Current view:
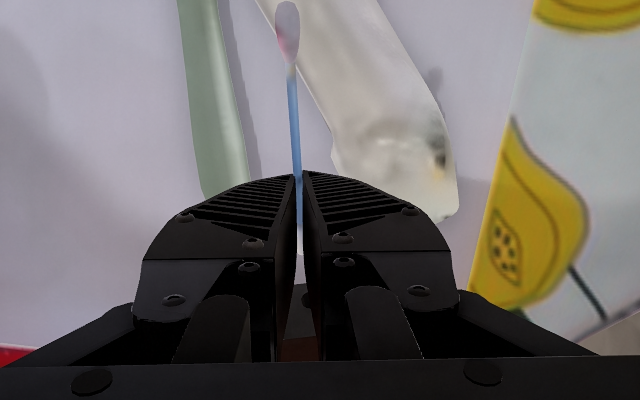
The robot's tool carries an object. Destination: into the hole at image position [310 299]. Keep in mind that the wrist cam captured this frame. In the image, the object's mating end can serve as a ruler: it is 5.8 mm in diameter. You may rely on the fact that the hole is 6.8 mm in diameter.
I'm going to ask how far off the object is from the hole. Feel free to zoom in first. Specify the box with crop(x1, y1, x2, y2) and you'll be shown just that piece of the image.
crop(230, 140, 420, 330)
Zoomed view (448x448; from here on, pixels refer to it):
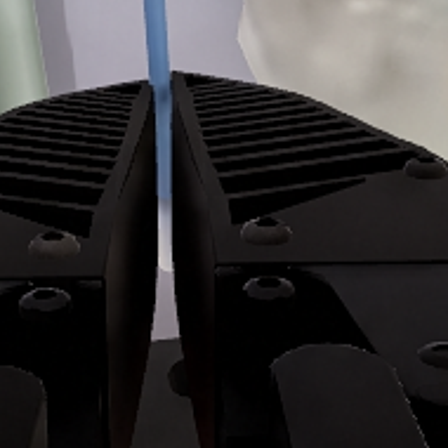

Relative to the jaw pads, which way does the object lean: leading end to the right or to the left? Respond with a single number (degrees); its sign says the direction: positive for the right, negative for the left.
1

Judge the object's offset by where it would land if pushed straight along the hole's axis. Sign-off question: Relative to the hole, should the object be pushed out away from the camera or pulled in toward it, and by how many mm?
In toward the camera, 7.6 mm

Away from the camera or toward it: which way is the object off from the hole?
away

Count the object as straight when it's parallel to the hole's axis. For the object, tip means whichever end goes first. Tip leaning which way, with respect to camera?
Toward the camera.

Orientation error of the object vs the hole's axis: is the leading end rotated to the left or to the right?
left

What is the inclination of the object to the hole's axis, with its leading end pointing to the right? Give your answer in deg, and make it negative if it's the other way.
-6
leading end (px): (172, 265)
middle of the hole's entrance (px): (190, 376)
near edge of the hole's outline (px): (195, 396)
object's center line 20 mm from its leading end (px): (164, 158)
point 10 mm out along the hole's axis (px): (181, 338)
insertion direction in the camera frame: [0.11, 0.68, 0.73]
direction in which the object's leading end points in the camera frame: [0.03, 0.75, 0.66]
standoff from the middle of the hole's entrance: 16.5 mm
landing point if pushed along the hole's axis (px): (187, 332)
